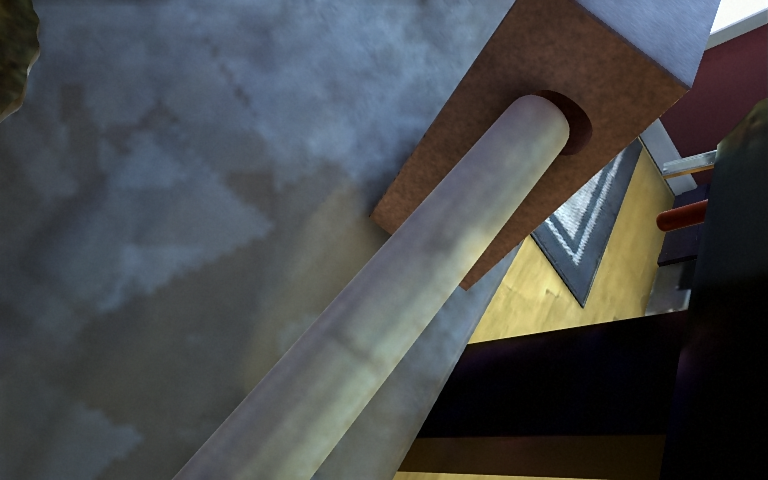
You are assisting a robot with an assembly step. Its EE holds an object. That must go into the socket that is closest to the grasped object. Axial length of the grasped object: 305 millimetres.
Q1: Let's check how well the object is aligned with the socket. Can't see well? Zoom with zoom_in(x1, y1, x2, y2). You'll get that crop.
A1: zoom_in(440, 10, 650, 220)
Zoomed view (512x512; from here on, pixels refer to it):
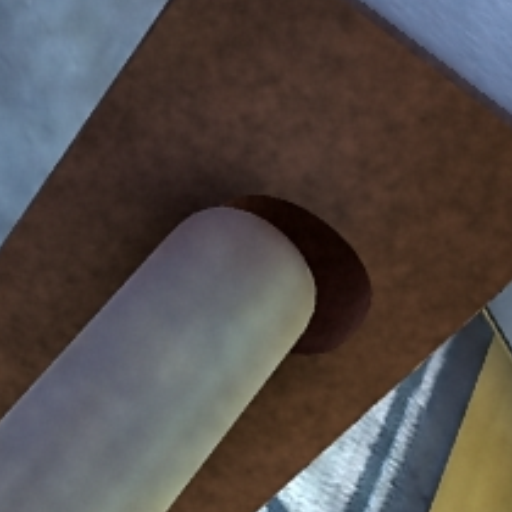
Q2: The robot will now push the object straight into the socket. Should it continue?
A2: No. Swing the object's tail end 6° to the right and 8° nearer to the camera, pivoting on its leading end. Move the object 2.0 mm to the right and 1.9 mm further from the camera. Then guide it straight in.
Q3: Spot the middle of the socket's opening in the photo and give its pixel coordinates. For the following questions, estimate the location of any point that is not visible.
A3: (280, 277)
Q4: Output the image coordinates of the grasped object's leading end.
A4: (260, 253)
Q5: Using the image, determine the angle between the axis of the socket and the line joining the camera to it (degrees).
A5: 34
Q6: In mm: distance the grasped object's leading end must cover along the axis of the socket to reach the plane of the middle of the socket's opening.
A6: 1.4 mm
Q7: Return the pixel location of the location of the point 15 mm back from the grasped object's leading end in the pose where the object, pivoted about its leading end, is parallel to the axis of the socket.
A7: (187, 372)
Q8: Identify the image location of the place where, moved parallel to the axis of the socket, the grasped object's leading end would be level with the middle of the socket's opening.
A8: (267, 242)
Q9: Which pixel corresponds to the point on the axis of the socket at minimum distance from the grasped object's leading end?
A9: (274, 287)
